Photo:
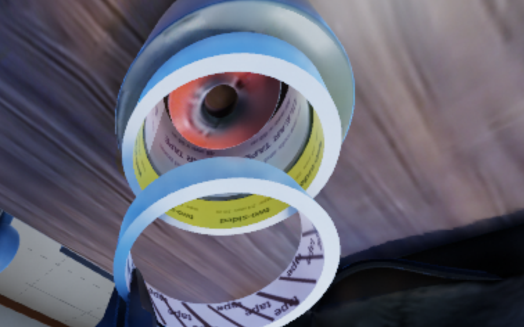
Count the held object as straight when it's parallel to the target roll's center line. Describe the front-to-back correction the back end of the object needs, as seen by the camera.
Leaning away from the camera
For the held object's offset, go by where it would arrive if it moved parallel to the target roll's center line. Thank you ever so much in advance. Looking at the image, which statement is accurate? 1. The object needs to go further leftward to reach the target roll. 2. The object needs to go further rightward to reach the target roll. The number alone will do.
2
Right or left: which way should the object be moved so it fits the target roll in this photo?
right
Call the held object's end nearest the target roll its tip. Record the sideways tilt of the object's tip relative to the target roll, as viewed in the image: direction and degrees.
Left, 10.8°
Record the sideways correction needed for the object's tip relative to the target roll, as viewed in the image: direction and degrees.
Right, 10.8°
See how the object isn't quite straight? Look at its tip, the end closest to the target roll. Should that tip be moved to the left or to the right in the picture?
Right
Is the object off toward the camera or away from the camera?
away from the camera
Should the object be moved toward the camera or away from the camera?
toward the camera
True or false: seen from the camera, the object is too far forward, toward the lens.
False
